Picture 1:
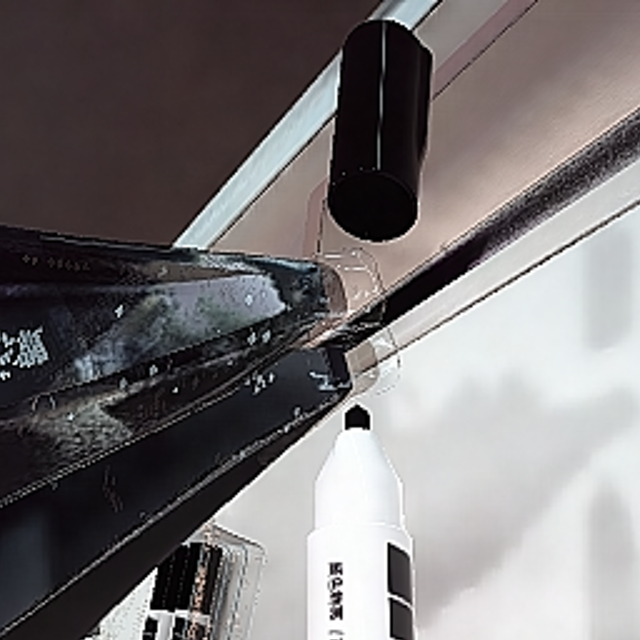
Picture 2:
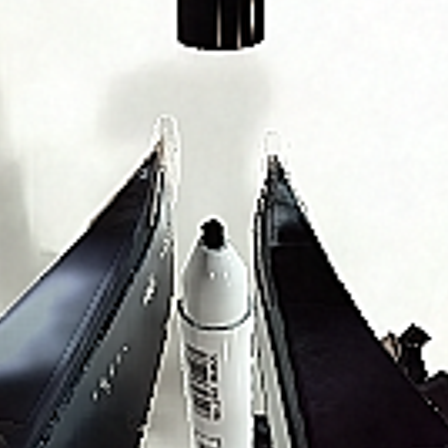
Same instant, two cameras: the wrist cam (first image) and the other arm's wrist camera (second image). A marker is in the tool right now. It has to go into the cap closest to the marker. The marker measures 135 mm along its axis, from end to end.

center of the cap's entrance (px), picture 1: (372, 207)
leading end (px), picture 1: (356, 403)
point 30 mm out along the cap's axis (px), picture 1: (359, 366)
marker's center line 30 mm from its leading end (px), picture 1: (360, 585)
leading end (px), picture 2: (212, 218)
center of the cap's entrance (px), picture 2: (220, 38)
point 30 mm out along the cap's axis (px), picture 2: (222, 194)
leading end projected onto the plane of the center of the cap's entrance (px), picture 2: (207, 38)
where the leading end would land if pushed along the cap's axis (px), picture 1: (371, 217)
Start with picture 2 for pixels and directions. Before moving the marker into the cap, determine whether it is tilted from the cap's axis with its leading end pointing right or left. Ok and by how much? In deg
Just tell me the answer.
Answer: 0°
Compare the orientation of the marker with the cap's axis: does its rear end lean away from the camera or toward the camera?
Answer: away
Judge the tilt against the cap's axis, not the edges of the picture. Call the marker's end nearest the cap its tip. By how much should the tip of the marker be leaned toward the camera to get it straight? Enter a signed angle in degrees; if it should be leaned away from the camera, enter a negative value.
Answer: -5°
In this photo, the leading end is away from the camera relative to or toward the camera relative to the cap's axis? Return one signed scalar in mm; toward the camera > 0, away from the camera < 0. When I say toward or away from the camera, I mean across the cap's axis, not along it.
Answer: 0.2
